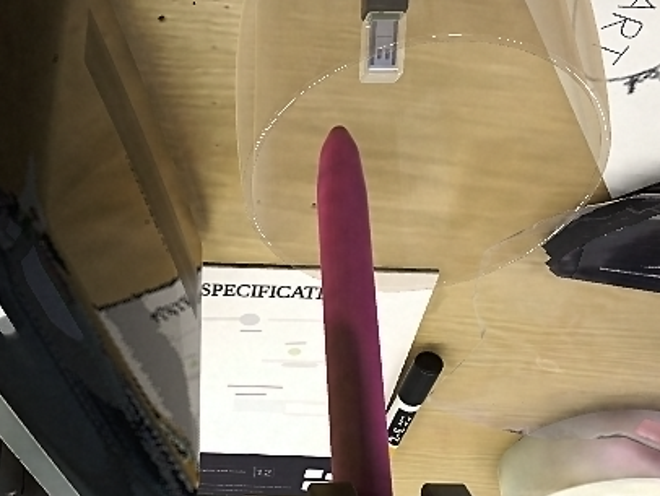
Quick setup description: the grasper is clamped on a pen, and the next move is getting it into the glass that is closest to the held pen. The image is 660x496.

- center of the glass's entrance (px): (419, 183)
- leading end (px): (338, 127)
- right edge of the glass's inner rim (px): (601, 155)
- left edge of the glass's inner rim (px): (253, 208)
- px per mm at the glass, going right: 4.7
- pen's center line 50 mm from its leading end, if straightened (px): (350, 321)
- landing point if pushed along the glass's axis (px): (338, 127)
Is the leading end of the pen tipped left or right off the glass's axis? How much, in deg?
0°
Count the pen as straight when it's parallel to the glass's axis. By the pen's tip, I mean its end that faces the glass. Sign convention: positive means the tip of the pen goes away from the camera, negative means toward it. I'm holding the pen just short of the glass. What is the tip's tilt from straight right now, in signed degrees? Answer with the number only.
-2
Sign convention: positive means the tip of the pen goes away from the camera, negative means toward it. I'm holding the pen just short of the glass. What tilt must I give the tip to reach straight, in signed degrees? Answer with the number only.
2
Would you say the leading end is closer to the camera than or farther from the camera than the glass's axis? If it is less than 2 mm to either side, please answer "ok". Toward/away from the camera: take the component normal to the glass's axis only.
closer
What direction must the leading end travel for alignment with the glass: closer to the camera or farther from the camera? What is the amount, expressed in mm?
farther, 20 mm
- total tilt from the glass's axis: 2°
